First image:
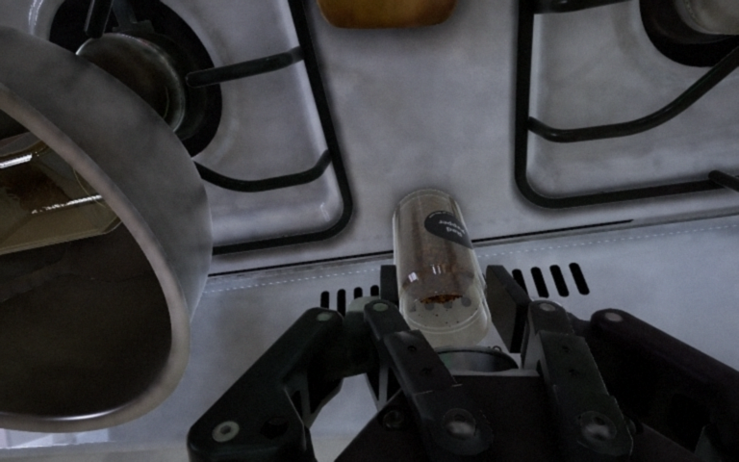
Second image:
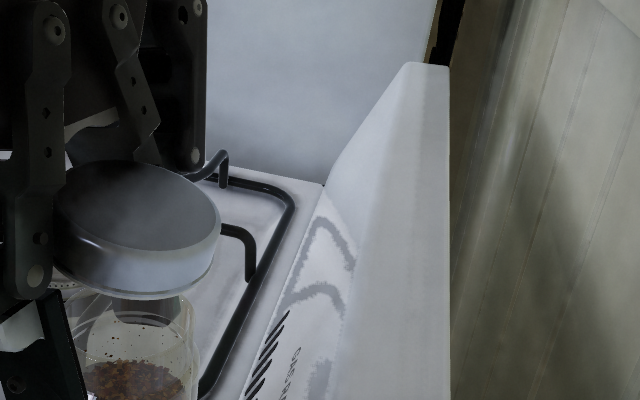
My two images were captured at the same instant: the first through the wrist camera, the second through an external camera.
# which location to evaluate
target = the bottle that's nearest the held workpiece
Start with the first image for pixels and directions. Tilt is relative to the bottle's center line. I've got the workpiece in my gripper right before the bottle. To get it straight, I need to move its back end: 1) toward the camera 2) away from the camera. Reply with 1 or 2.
1

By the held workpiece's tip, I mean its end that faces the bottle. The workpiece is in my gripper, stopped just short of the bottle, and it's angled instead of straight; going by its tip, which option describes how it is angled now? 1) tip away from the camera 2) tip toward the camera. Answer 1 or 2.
2
